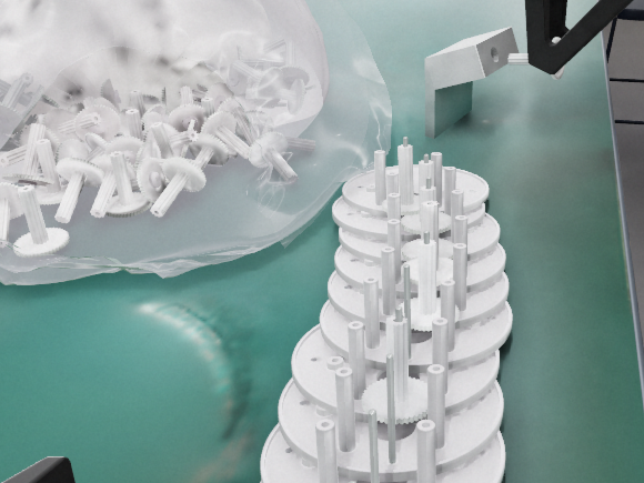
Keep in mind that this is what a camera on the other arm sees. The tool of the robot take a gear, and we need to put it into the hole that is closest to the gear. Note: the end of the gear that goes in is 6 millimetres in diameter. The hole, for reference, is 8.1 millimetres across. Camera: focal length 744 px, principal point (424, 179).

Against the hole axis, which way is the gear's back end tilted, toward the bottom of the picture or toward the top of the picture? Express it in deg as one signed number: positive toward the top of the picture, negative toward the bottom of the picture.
-12
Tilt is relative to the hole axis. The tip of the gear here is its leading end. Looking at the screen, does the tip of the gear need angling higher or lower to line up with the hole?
Lower
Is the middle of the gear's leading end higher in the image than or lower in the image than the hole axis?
Lower
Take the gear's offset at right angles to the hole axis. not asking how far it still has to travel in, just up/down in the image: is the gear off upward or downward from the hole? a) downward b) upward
a
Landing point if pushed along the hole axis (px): (497, 62)
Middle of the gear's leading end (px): (510, 59)
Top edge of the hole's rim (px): (493, 46)
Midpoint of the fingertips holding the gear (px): (548, 62)
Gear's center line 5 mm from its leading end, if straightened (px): (518, 57)
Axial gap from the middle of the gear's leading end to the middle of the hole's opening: 7.2 mm
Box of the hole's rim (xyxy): [490, 46, 498, 62]
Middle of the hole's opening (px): (494, 54)
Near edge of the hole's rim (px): (491, 55)
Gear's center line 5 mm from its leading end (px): (519, 59)
